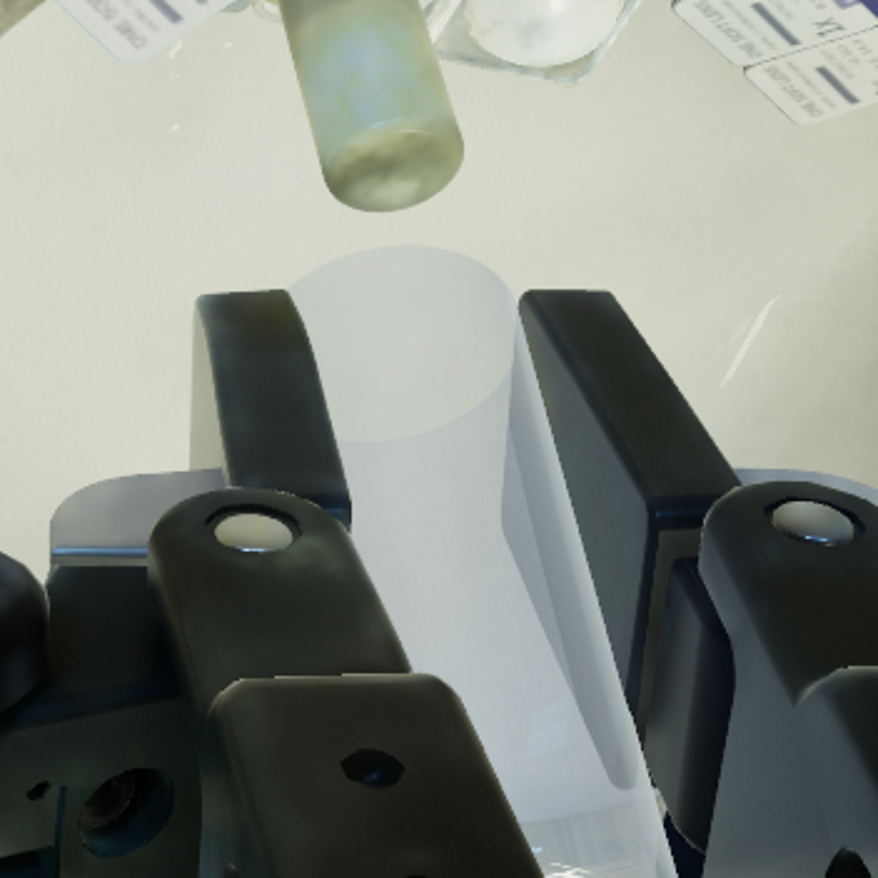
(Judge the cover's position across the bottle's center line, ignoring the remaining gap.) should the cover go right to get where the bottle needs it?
yes
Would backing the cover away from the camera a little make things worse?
No
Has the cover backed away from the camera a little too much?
No
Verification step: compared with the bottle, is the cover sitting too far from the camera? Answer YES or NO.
NO
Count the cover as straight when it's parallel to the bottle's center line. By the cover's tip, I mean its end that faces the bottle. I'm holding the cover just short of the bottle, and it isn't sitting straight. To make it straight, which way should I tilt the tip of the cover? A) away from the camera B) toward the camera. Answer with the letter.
B
